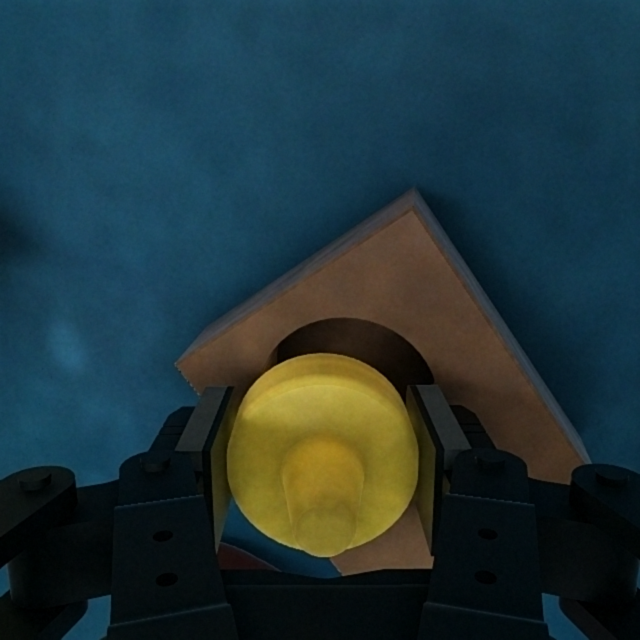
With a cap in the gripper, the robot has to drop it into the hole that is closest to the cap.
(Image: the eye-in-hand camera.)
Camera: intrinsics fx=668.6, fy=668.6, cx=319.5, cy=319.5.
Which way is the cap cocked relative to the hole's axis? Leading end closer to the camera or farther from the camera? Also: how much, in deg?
7.1° farther

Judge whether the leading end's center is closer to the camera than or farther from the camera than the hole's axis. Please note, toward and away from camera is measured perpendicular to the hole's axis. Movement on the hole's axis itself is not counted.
farther

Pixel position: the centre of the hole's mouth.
(346, 402)

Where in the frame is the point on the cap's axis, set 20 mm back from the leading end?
(323, 478)

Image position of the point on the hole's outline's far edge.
(327, 477)

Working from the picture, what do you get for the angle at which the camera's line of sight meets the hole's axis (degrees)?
27.5

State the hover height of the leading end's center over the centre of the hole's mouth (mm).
12

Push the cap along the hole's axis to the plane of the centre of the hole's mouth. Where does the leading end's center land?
(329, 412)

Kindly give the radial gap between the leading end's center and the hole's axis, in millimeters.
5
